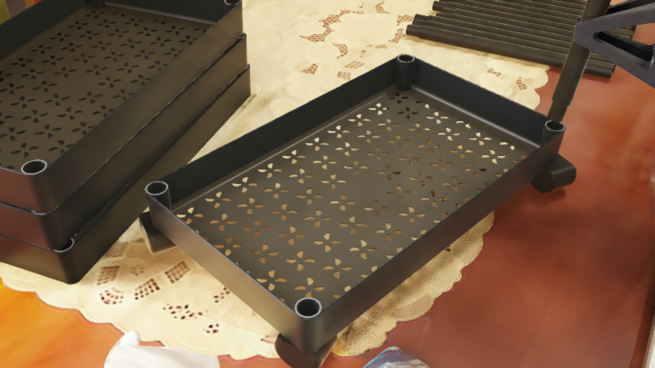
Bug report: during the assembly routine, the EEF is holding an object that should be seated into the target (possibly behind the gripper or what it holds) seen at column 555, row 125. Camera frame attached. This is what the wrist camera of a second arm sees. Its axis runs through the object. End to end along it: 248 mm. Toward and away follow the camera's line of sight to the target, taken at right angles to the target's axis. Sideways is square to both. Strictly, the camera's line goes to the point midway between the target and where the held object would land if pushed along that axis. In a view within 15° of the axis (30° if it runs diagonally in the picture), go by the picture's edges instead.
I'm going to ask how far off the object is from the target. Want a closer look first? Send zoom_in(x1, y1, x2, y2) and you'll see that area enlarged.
zoom_in(500, 50, 600, 150)
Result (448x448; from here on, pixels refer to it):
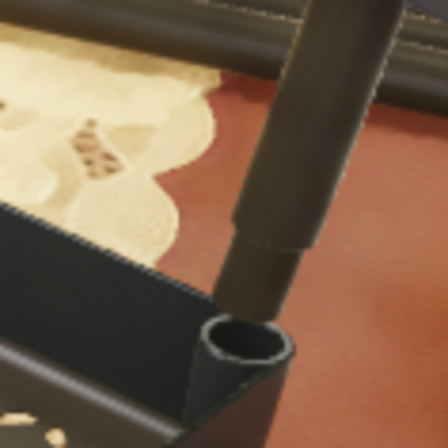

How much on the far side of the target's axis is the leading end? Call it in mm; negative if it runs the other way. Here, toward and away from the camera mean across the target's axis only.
-2.0

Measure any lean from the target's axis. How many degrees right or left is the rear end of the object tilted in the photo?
5.7° right.

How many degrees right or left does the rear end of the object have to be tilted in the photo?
5.7° left.

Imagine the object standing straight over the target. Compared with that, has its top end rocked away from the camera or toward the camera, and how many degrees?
Away from the camera, 3.9 degrees.
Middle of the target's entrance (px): (246, 339)
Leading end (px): (245, 306)
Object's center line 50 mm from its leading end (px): (331, 74)
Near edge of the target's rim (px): (241, 358)
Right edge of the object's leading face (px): (280, 316)
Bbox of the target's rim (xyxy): [210, 319, 282, 359]
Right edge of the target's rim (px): (283, 346)
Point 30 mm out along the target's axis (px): (279, 206)
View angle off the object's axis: 62.7°
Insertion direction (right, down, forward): [0.00, 0.78, 0.62]
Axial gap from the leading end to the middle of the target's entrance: 8.4 mm
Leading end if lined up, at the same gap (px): (255, 302)
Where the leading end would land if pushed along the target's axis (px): (236, 342)
